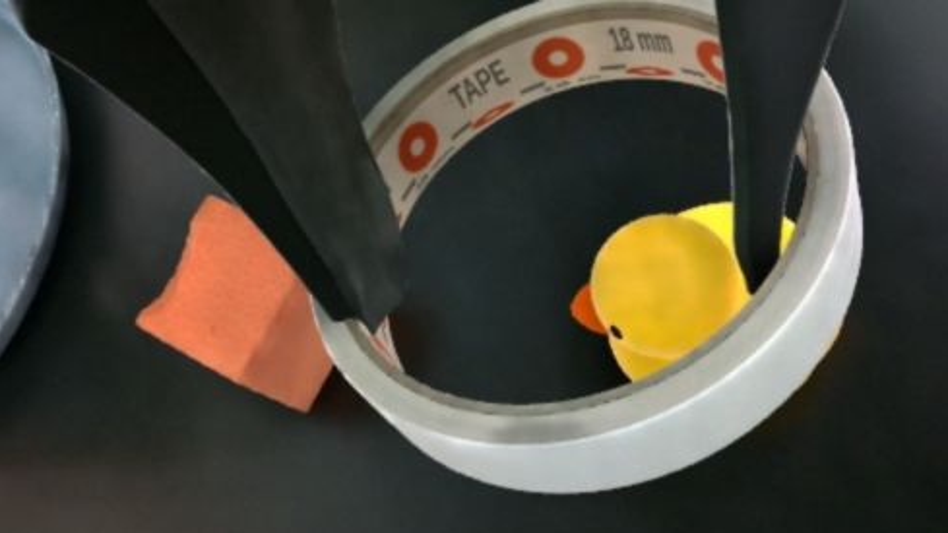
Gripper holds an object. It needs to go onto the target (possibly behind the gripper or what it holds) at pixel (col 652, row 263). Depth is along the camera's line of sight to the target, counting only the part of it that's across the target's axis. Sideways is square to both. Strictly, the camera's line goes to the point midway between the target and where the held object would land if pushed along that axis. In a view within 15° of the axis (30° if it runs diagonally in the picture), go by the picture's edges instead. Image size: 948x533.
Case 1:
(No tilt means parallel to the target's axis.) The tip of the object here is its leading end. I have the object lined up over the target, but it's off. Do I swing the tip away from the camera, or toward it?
Away from the camera.
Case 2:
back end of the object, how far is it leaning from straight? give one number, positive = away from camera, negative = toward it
+13°
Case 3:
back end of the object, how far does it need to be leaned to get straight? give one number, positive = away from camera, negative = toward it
-13°
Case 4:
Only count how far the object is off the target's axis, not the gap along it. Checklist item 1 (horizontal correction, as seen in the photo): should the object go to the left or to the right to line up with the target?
Right
